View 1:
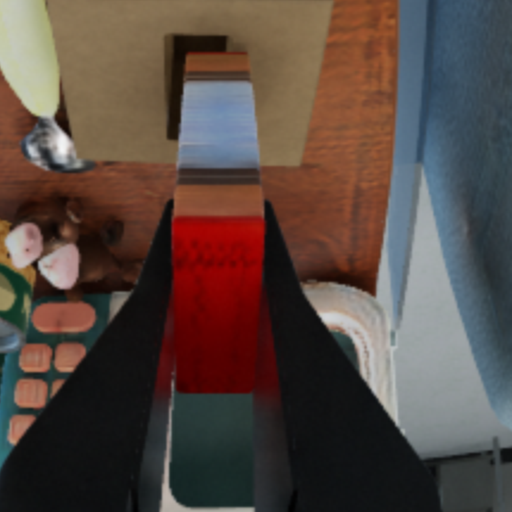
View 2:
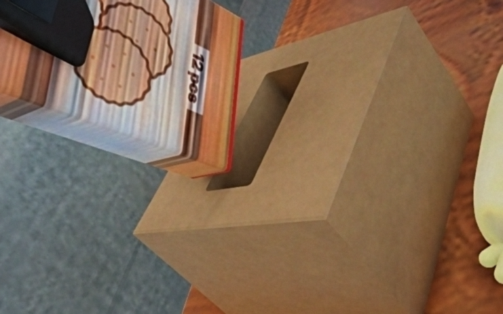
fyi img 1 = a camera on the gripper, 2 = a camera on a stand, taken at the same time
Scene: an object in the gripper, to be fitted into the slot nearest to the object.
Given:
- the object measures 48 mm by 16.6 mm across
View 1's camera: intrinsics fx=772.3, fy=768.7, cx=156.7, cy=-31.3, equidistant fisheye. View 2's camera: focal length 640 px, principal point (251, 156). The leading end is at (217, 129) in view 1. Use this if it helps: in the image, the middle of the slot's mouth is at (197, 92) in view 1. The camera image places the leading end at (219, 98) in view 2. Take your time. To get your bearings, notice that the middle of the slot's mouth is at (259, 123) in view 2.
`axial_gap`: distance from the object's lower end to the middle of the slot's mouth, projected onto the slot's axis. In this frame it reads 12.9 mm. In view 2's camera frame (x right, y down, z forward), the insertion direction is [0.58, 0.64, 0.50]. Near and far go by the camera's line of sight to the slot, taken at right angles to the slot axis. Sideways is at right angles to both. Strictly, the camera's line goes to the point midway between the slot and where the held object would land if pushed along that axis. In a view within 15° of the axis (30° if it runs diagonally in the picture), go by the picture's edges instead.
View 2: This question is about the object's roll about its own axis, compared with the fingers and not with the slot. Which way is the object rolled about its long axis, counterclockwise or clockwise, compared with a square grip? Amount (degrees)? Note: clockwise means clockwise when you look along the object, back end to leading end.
Counterclockwise, 1 deg

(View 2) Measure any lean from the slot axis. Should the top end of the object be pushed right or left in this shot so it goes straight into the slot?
Right.

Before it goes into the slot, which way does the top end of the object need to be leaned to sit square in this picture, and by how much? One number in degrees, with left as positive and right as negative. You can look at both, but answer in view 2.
-19°

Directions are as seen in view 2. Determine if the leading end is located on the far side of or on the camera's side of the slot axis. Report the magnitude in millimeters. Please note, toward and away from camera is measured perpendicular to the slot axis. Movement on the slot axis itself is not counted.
Far side, 4.4 mm

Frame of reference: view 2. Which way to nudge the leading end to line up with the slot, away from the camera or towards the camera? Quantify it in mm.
Towards, 4.4 mm

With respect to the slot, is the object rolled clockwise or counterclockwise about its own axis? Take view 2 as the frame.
Counterclockwise

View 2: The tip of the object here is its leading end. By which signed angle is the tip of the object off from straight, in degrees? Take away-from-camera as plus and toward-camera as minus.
+16°

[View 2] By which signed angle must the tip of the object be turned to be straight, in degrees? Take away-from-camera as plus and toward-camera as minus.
-16°

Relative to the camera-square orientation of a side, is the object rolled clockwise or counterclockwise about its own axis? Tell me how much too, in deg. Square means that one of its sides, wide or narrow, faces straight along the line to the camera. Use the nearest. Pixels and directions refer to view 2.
Counterclockwise, 29 deg
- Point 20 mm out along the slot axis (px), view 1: (194, 150)
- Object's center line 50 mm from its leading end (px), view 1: (217, 240)
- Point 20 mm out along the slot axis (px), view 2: (218, 77)
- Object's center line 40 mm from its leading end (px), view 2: (106, 47)
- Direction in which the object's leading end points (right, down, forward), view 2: [0.69, 0.27, 0.68]
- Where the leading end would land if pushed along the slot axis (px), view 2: (244, 127)
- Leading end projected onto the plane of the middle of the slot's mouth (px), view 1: (217, 92)

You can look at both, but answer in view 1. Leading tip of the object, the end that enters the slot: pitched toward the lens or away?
Away

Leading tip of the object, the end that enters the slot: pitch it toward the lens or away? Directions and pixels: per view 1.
Toward the lens
